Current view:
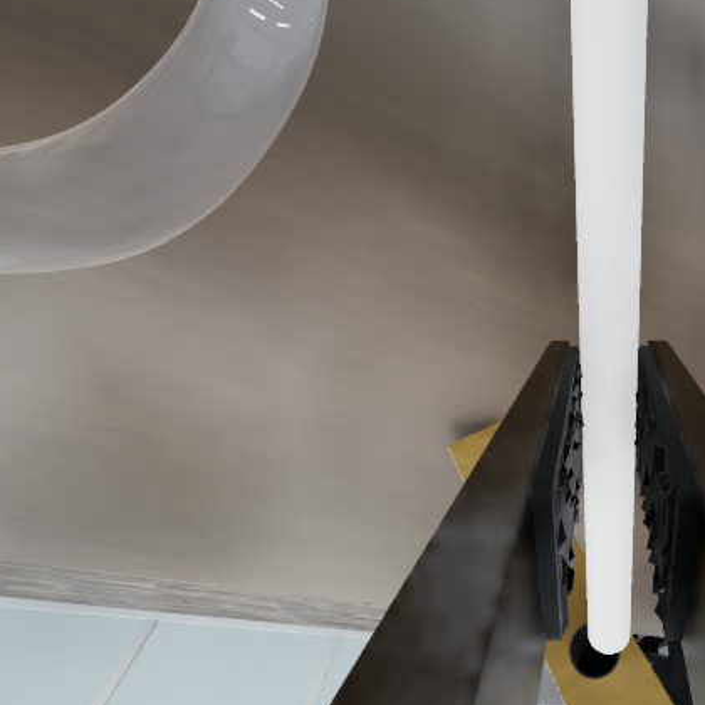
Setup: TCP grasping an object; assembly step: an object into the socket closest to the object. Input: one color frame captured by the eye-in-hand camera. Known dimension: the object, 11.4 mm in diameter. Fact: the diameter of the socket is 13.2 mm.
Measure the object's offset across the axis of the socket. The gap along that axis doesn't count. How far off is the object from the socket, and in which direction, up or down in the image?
2.2 mm up
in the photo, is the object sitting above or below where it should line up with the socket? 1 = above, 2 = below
1
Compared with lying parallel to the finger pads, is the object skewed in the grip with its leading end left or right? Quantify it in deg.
0°
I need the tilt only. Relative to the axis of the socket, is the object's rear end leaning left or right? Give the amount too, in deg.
1° right
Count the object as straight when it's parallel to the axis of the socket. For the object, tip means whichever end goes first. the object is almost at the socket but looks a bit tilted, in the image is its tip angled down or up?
its tip is angled down.
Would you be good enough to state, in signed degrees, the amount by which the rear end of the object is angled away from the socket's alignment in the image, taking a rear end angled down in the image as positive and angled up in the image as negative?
-25°
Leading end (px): (609, 636)
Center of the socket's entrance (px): (594, 649)
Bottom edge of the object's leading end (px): (609, 655)
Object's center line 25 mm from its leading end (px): (609, 568)
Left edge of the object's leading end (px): (588, 636)
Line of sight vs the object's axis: 37°
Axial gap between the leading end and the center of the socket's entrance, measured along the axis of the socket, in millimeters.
Hard to tell when looking along the axis: roughly 0 to 7 mm. A side view would settle it.
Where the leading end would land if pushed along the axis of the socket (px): (609, 640)
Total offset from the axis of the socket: 4.6 mm
